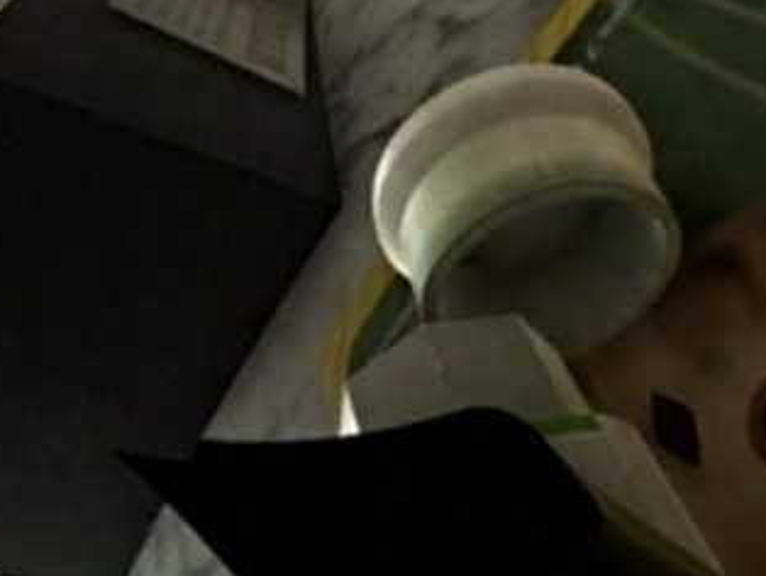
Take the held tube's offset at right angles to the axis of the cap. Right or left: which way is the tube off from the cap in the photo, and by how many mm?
Left, 14.1 mm
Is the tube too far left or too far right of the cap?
left
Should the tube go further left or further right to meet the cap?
right
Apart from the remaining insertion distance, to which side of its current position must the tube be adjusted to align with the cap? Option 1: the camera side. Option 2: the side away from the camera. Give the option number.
1
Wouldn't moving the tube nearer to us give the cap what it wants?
Yes
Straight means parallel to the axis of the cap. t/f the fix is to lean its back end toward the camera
false
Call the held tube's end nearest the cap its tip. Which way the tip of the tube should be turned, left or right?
It should be turned to the right.
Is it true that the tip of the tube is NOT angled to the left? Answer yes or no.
no
